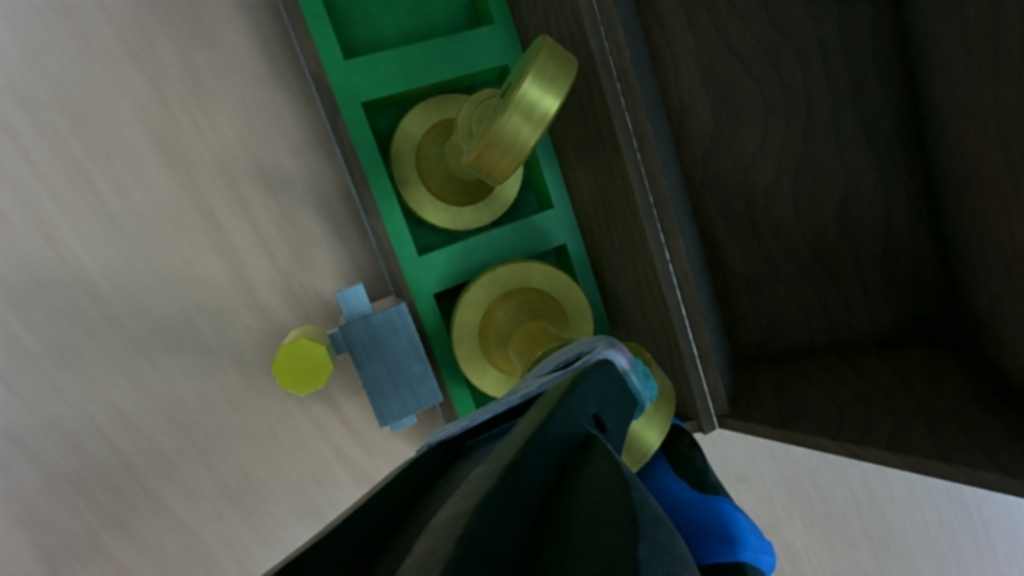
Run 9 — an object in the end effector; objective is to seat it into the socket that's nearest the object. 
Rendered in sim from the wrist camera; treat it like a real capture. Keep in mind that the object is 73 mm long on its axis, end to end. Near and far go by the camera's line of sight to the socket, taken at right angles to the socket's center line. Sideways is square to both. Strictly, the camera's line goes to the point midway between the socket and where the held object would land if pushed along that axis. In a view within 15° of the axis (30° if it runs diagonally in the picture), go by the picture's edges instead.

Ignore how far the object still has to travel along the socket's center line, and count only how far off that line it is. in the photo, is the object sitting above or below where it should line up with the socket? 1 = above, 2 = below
1

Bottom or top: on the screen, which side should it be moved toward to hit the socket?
bottom

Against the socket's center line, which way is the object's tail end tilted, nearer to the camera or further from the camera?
nearer

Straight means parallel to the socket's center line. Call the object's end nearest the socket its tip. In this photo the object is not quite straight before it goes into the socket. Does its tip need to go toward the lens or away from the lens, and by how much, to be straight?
Toward the lens, 4°

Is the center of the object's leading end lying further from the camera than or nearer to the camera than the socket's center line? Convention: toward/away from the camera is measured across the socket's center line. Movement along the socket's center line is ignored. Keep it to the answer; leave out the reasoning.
nearer
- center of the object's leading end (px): (520, 327)
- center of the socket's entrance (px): (525, 334)
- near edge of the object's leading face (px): (457, 298)
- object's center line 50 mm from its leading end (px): (574, 394)
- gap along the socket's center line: 6 mm
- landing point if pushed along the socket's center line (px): (514, 325)
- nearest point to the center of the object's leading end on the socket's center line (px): (532, 337)
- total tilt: 9 degrees
